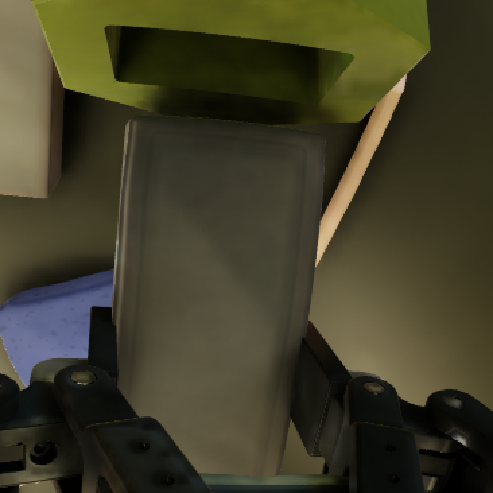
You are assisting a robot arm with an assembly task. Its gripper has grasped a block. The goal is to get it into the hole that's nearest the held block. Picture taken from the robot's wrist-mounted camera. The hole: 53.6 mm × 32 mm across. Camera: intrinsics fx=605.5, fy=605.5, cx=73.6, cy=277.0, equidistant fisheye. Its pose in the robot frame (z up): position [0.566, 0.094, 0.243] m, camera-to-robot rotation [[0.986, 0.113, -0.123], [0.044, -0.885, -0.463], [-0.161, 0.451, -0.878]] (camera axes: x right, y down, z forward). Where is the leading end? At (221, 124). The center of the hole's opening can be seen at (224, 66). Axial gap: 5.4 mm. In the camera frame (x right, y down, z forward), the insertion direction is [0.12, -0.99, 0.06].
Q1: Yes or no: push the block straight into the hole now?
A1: No. Swing the block's back end 14° closer to the camera, pivoting on its leading end. Roll it 6° counterclockwise, as seen from its back end. Move the block 25 mm closer to the camera. Then push it straight in.
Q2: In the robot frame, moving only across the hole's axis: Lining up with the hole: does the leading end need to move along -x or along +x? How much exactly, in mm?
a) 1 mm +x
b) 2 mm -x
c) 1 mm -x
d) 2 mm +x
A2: b
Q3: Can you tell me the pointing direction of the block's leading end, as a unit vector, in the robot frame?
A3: [-0.02, 0.95, -0.30]
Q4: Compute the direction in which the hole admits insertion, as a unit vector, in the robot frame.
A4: [0.00, 0.86, -0.52]
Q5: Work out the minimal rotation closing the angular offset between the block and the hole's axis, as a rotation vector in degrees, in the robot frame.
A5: [-14, -1, -1]
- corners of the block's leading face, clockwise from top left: (131, 109), (327, 131), (292, 137), (126, 120)
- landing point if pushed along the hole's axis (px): (222, 105)
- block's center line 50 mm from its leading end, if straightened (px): (204, 312)
